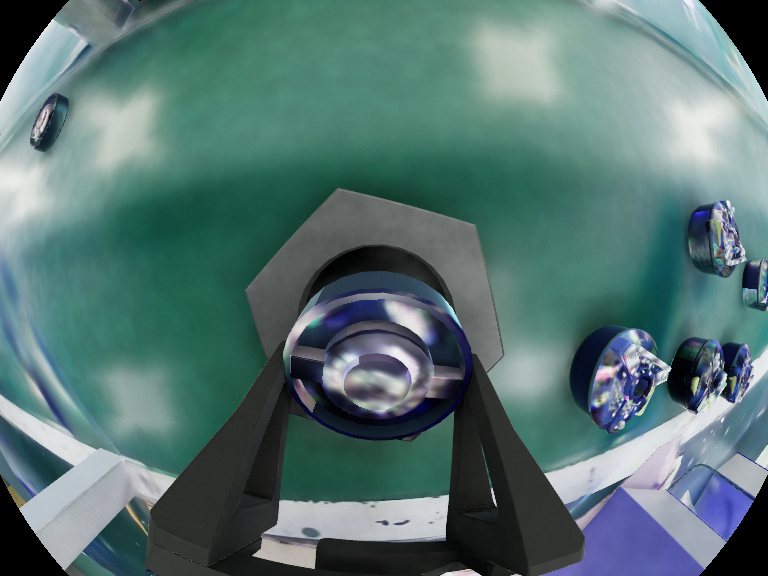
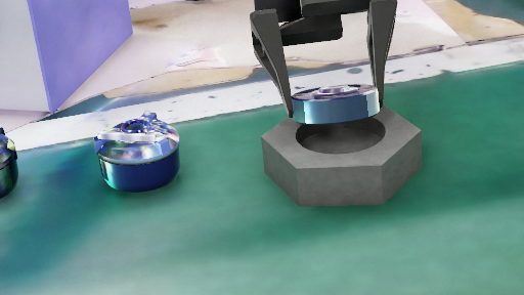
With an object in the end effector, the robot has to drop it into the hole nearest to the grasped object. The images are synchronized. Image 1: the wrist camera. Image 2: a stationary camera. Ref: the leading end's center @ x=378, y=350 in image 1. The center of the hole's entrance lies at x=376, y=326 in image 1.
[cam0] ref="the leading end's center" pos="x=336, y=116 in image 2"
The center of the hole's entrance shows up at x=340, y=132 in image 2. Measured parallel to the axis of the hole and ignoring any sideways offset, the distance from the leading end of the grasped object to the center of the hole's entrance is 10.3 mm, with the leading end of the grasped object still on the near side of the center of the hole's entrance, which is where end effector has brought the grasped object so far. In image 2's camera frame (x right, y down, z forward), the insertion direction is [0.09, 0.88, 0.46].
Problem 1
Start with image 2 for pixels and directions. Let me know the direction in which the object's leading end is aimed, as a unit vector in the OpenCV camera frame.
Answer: [0.11, 0.97, 0.20]
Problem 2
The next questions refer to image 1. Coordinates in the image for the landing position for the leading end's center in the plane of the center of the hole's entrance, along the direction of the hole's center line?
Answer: x=378, y=343
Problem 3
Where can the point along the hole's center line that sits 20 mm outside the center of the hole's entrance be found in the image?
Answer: x=375, y=338
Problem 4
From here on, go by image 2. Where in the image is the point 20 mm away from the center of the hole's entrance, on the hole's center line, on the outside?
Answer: x=338, y=108
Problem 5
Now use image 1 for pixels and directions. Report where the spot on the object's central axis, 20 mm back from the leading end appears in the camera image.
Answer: x=377, y=382
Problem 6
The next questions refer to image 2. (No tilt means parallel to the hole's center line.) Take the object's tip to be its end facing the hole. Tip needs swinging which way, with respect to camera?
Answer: Away from the camera.
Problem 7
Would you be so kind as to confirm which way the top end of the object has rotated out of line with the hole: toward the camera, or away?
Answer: Away
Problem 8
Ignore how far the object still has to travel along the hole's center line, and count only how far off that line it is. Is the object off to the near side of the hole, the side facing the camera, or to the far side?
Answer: far
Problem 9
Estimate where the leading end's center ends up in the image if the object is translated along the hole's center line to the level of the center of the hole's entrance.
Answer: x=337, y=128
